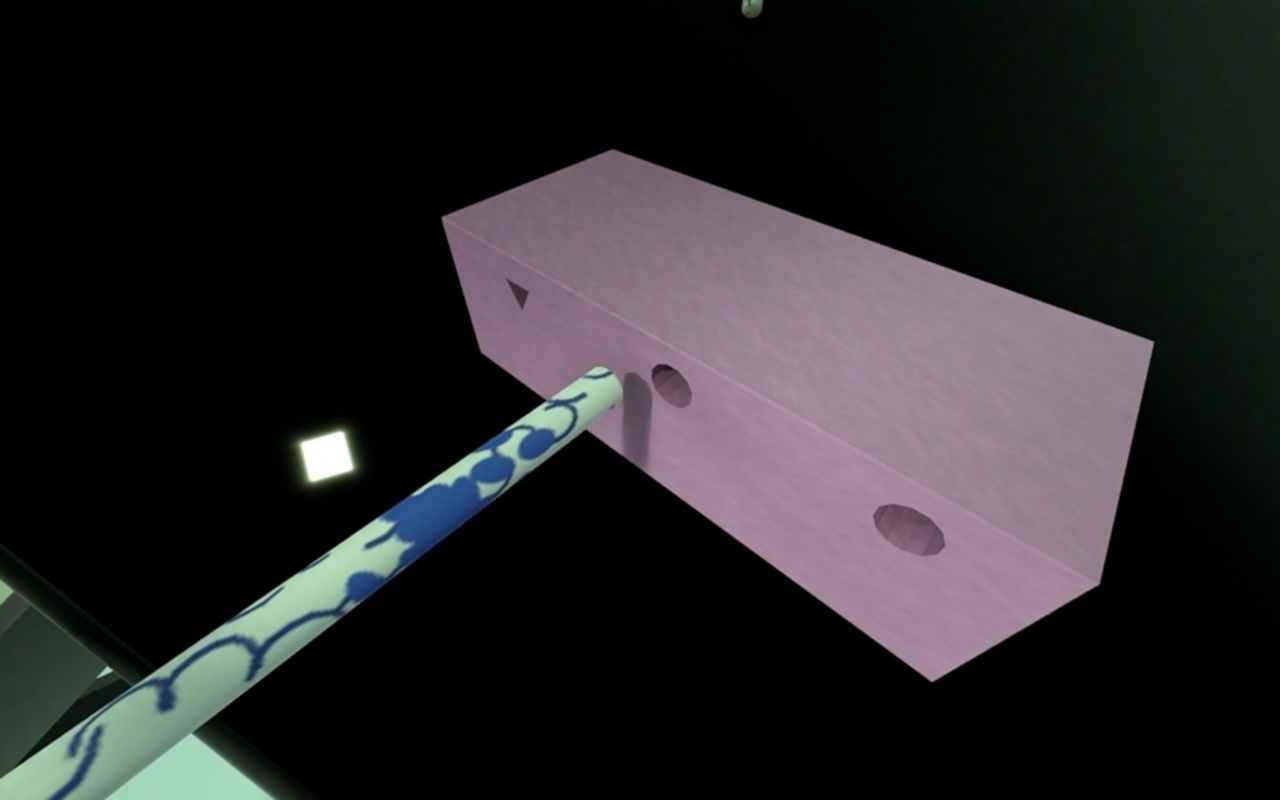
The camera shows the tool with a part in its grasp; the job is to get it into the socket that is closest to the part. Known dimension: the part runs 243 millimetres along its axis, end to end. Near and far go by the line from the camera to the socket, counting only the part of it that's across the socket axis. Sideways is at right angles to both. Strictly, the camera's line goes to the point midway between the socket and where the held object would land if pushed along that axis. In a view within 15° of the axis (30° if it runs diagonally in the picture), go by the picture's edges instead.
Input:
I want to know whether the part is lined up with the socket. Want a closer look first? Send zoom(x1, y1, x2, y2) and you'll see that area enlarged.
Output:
zoom(500, 280, 740, 520)
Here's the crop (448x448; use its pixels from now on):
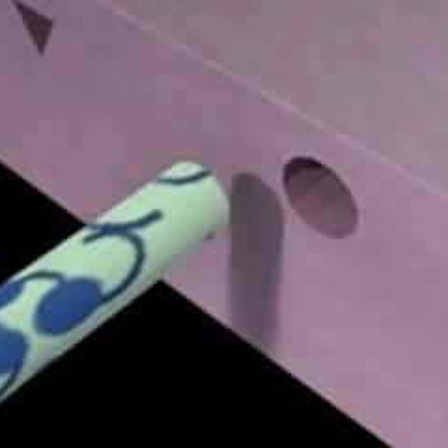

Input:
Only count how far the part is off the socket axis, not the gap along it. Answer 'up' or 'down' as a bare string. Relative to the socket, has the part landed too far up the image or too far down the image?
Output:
up

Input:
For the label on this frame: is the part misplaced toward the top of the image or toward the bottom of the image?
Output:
Top

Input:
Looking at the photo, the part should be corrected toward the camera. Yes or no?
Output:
Yes

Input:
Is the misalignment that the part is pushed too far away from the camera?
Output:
Yes

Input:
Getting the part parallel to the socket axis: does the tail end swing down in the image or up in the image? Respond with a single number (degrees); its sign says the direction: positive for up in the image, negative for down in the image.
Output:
-1

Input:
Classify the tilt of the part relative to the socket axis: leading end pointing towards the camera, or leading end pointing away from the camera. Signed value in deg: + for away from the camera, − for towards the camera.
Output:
-1
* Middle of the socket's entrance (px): [319, 198]
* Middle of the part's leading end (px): [207, 191]
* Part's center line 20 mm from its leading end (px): [28, 322]
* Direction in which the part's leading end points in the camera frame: [0.68, -0.53, 0.51]
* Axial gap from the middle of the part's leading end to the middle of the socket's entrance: 6.8 mm
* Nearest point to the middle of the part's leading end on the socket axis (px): [270, 239]
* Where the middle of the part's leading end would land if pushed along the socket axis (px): [257, 154]
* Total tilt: 1°
